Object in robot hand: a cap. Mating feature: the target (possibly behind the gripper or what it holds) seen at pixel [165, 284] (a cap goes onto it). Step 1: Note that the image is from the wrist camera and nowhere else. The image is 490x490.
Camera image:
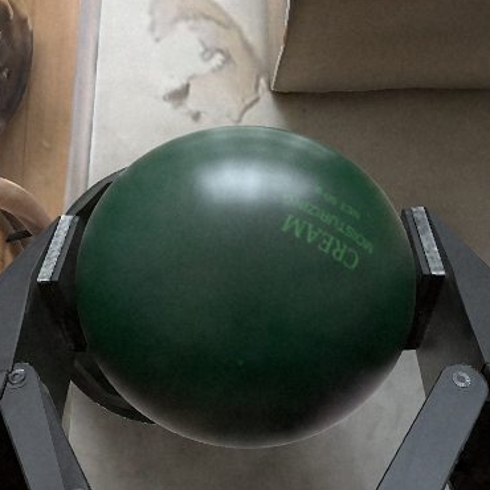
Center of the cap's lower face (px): (242, 286)
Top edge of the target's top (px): (167, 162)
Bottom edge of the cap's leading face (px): (246, 420)
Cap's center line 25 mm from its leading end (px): (240, 348)
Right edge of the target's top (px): (293, 284)
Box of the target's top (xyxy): [41, 163, 291, 417]
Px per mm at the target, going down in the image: 3.7
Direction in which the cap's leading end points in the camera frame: [0.08, -0.33, 0.94]
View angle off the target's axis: 7 degrees
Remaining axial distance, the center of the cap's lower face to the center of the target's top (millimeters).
Hard to tell when looking along the axis: roughly 18 to 35 mm. A side view would settle it.
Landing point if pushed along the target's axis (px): (241, 290)
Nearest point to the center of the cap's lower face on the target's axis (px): (152, 279)
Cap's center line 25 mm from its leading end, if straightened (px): (243, 279)
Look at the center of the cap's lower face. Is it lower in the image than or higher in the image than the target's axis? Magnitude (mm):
Lower, 1.6 mm
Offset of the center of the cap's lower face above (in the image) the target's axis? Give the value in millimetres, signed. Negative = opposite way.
-1.6
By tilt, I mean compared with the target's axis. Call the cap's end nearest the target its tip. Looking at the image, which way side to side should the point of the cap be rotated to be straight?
Left
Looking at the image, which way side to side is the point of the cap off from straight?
Right
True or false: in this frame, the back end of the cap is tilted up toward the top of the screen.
False
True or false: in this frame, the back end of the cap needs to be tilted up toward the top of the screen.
True
